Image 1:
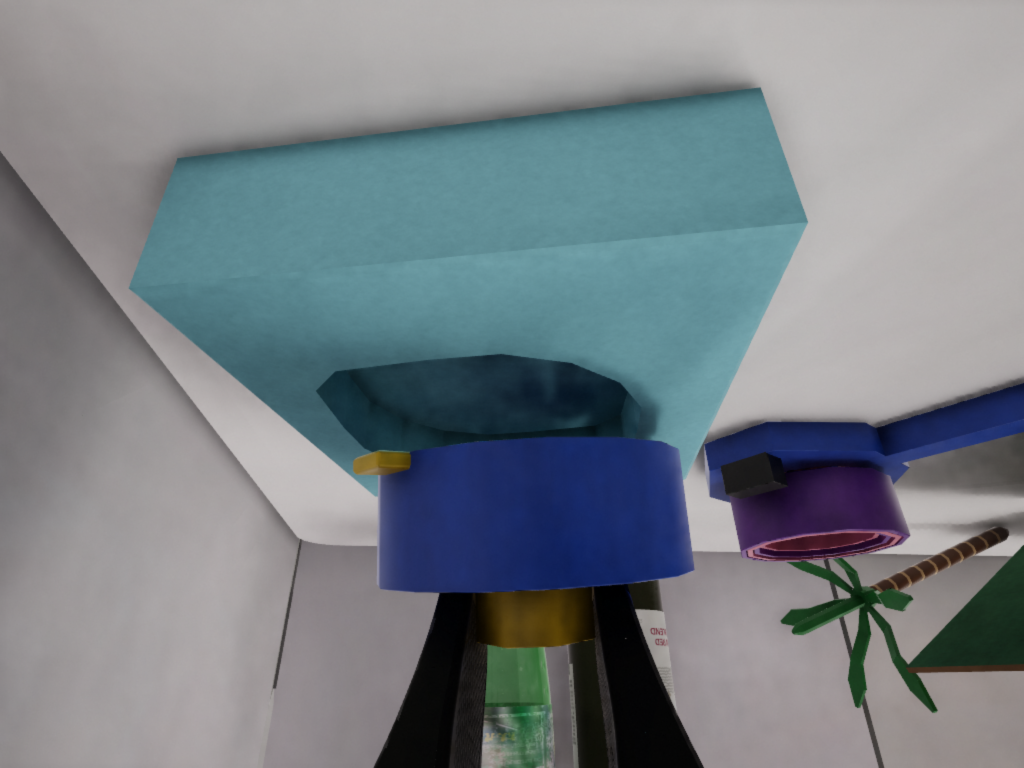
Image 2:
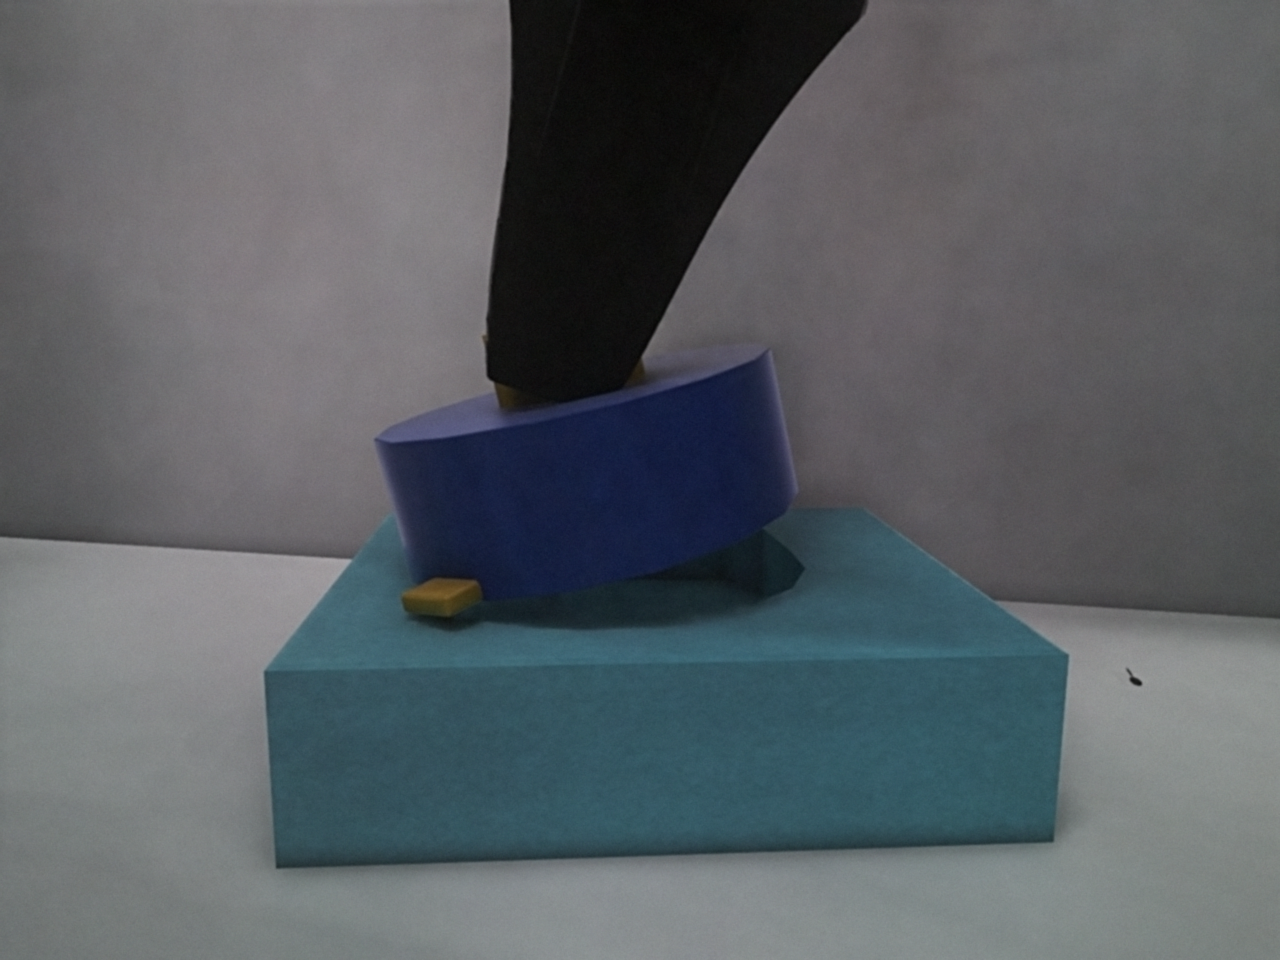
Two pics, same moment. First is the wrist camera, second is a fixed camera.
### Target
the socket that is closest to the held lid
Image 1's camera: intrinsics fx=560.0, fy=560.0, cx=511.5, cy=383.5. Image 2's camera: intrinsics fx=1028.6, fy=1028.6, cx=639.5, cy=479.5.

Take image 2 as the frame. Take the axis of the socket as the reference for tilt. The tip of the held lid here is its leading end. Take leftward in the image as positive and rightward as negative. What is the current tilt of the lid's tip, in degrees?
-12.8°
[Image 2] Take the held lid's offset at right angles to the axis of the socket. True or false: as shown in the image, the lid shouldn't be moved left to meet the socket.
True
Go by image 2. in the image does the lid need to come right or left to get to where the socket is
right
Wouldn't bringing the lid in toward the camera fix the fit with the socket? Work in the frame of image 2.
No
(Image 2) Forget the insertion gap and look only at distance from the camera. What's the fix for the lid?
Move it away from the camera.
